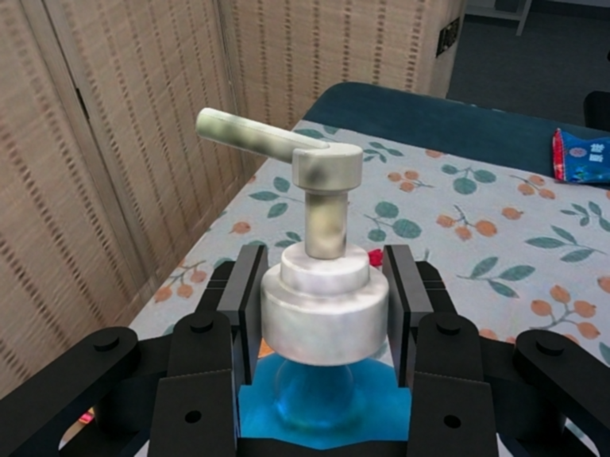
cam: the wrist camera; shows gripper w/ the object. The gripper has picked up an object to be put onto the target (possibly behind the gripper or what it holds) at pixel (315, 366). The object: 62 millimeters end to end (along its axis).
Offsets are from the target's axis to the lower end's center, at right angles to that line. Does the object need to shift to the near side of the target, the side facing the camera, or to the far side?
far

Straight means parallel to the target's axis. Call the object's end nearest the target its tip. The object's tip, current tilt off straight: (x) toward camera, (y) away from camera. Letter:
x

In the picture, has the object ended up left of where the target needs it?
No

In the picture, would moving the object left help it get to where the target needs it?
Yes

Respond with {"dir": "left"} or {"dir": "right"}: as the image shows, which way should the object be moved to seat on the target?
{"dir": "left"}
